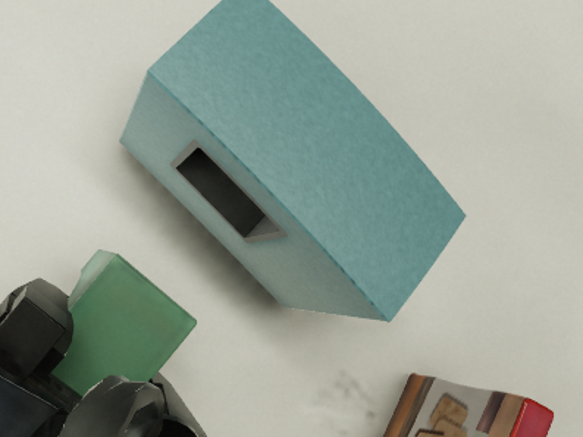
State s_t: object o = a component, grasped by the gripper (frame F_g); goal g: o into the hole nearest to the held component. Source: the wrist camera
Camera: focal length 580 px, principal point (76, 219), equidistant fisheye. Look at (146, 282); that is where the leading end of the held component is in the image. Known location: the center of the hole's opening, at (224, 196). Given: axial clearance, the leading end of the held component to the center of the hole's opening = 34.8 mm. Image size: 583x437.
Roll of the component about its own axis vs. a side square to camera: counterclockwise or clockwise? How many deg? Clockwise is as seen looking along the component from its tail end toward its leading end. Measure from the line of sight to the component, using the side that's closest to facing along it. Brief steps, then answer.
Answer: Across its leading end, its midline runs from (106, 249) to (183, 314)
Square to the camera, that would run from (105, 249) to (186, 314)
So it's rolled about 14° clockwise
So: 14° clockwise
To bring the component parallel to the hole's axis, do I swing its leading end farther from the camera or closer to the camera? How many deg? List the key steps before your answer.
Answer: If it were straight, the component would be seen about 85° from end-on
It's seen about 86° from end-on
Its tail end leans 86 - 85 = 1° farther from the camera, so its leading end points closer to the camera
So: 1° farther
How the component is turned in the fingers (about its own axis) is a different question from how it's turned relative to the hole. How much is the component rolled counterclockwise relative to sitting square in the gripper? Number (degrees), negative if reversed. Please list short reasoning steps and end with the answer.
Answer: Across its leading end, its midline runs from (106, 249) to (183, 314)
Square in the fingers, that would run from (106, 249) to (183, 314)
So it's rolled about 0°
So: 0
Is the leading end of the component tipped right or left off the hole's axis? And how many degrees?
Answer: 5° left
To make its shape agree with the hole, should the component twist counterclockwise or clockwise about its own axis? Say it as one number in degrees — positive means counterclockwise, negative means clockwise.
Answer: 7
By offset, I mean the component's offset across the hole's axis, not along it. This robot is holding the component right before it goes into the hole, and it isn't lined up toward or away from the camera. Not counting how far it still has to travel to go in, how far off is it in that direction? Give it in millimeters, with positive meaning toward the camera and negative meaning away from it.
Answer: +3.9 mm
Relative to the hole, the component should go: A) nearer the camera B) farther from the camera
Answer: B
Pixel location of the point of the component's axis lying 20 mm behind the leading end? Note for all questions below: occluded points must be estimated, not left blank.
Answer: (100, 337)
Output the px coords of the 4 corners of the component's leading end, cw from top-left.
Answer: (98, 247), (116, 251), (200, 322), (169, 307)
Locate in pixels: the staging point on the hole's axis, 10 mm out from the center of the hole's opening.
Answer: (201, 220)
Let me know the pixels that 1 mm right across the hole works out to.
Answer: 3.4
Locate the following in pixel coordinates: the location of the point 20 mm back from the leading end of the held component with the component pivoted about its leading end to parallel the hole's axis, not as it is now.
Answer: (95, 333)
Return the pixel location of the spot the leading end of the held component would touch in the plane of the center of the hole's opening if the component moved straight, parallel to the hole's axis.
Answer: (228, 196)
